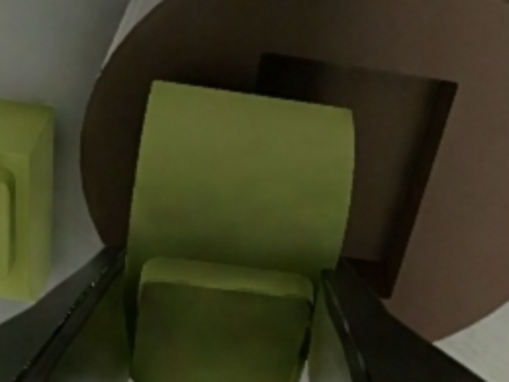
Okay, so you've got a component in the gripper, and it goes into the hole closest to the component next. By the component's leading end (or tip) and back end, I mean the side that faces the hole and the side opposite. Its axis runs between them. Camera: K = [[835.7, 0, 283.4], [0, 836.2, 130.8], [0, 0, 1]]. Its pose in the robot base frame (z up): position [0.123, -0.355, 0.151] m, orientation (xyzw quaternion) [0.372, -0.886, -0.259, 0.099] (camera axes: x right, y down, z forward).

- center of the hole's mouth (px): (331, 187)
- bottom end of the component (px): (232, 206)
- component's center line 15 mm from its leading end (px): (227, 268)
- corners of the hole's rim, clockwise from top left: (261, 51), (459, 82), (390, 299), (222, 277)
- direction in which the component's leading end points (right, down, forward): [0.00, -0.60, 0.80]
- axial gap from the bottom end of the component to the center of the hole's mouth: 3.7 mm
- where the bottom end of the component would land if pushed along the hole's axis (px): (233, 193)
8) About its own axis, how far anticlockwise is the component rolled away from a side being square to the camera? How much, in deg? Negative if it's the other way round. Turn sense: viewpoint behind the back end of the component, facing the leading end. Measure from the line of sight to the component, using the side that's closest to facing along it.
-5
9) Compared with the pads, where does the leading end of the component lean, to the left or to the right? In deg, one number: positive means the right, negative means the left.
0
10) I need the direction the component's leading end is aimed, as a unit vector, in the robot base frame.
[0.07, -0.04, -1.00]
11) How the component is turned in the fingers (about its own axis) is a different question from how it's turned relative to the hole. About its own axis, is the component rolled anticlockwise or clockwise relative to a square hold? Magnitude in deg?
9° clockwise
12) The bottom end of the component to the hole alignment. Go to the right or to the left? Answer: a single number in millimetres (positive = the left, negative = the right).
-17.4
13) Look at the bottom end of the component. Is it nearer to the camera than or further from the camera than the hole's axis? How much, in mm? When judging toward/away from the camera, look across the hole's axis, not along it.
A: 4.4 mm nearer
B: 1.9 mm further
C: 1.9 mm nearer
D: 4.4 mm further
B
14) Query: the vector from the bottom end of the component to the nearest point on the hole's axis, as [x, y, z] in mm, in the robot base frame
[-11.2, -13.5, 0.0]
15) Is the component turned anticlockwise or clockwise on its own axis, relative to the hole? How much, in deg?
1° clockwise
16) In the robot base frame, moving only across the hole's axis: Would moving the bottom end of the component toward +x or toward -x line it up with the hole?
-x
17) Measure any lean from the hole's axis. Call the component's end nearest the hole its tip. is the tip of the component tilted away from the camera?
no
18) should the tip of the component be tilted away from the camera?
yes
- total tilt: 5°
